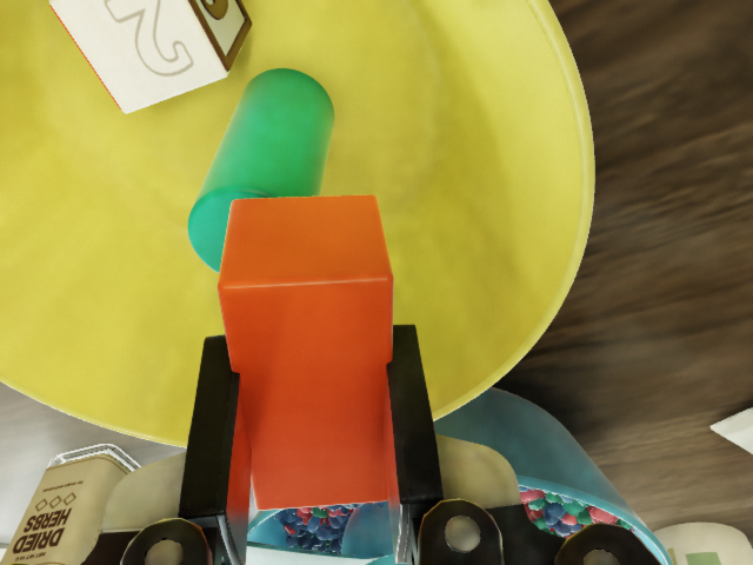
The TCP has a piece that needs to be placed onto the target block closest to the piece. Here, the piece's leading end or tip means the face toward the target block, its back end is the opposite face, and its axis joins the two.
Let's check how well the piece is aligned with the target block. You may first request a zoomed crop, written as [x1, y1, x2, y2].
[130, 80, 530, 480]
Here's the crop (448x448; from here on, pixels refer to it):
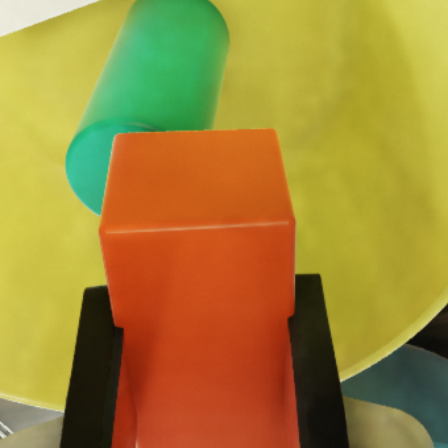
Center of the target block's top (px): (132, 179)
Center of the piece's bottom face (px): (205, 260)
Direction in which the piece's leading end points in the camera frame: [-0.09, -0.58, 0.81]
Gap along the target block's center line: 13.0 mm
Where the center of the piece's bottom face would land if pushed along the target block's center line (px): (213, 218)
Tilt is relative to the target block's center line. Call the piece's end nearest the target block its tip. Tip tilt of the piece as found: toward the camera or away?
As found, the tip is tilted 8° away from the camera.
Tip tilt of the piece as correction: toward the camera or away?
As correction, the tip should be tilted 8° toward the camera.
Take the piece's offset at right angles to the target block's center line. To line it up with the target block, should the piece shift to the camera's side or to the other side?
the camera's side
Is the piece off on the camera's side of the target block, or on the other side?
the other side
